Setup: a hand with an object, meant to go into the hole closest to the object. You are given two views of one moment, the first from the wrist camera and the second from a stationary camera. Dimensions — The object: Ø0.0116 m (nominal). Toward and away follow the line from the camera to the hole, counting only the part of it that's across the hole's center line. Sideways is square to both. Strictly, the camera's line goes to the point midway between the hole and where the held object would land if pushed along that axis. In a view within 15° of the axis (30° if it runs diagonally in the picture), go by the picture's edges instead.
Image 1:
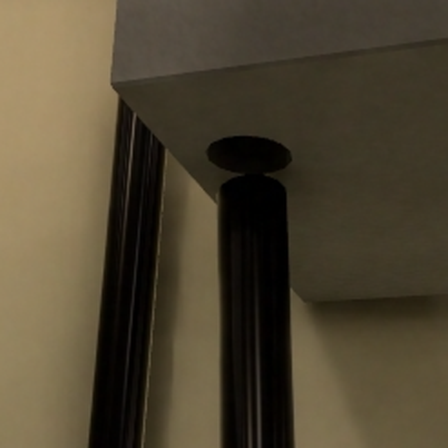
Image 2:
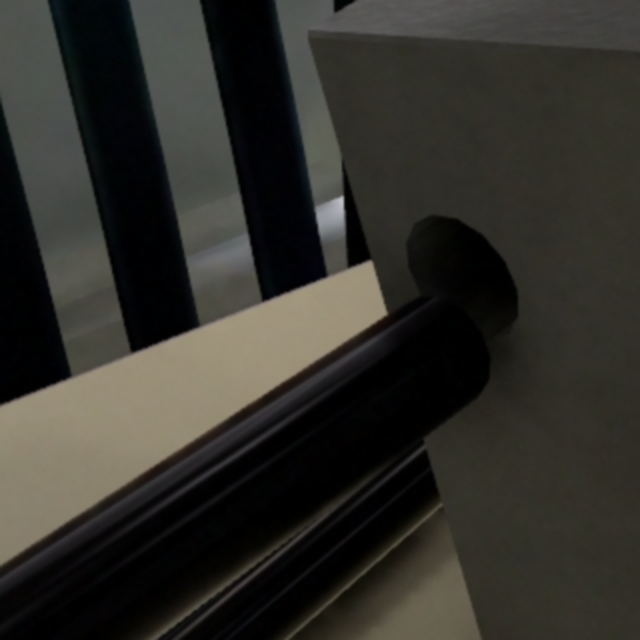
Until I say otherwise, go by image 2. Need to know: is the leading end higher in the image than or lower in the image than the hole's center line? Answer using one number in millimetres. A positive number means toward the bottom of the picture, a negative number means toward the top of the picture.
4.2
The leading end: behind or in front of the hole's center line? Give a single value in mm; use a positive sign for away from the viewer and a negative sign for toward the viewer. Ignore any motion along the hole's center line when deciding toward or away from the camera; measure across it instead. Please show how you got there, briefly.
Image 2: leading end at [440, 350], hole at [461, 278]
Image 1: leading end at [251, 195], hole at [249, 155]
Let g be the gap along the axis, d the offset away from image 2's camera, and s the offset downward in image 2
s ≈ 4.2 mm
In image 2 it looks 6.0 mm out along the axis: 0.79 g + 0.61 d - 0.01 s = 6.0
In image 1 it looks 0.9 mm across the axis (right is positive): -0.54 d + 0.84 s = 0.9
Solving: g = 3.9 mm, d = 4.9 mm
=> 4.9
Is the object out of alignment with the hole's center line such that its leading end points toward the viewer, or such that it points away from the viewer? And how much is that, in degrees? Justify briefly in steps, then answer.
If it were straight, the object would be seen about 54° from end-on
It's seen about 42° from end-on
Its back end leans 54 - 42 = 12° toward the viewer, so its leading end points away from the viewer
=> away, 12°
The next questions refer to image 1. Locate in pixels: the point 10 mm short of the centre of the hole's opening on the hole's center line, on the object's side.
[245, 215]
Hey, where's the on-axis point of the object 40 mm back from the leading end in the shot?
[257, 416]
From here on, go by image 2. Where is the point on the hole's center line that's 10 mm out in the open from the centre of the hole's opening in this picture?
[394, 330]
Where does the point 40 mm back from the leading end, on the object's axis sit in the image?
[172, 537]
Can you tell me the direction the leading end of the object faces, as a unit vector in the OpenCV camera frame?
[0.63, -0.33, 0.70]
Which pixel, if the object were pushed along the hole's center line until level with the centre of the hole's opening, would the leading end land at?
[464, 331]
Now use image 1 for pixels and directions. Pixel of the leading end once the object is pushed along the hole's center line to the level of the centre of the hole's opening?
[253, 173]
